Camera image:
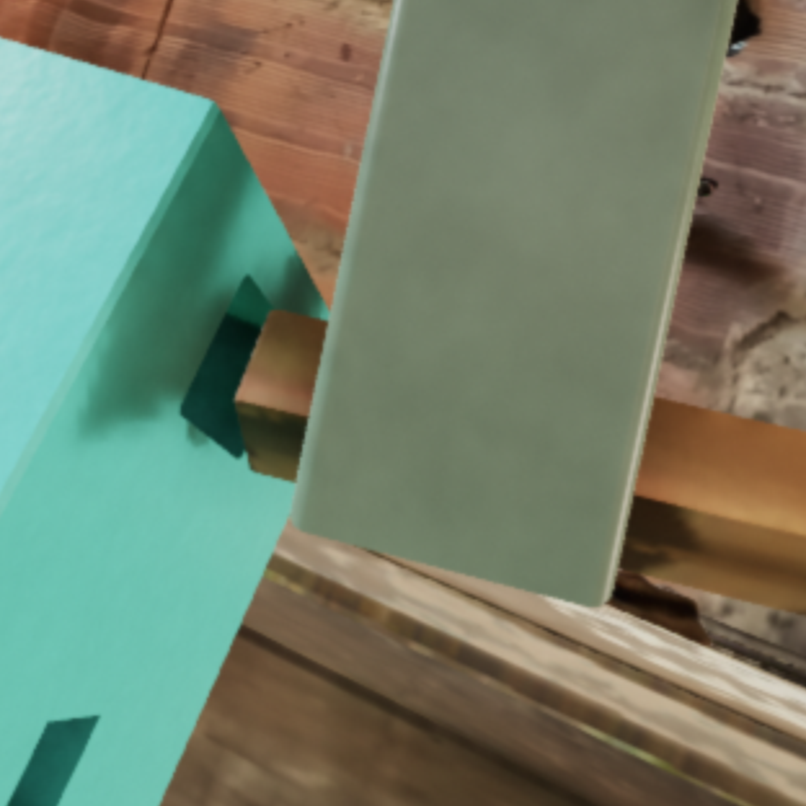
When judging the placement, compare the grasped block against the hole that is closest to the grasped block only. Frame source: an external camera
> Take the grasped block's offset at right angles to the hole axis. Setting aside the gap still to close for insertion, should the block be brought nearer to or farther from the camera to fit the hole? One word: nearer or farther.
farther
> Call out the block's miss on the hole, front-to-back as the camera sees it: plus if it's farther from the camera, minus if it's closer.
-9.7 mm
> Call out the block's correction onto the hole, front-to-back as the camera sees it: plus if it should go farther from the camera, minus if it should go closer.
+9.7 mm
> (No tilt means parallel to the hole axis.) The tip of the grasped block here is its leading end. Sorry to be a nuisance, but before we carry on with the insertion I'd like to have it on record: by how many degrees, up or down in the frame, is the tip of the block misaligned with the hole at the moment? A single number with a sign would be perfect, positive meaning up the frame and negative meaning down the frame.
-8°
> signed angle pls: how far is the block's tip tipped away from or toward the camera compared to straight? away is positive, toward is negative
-5°
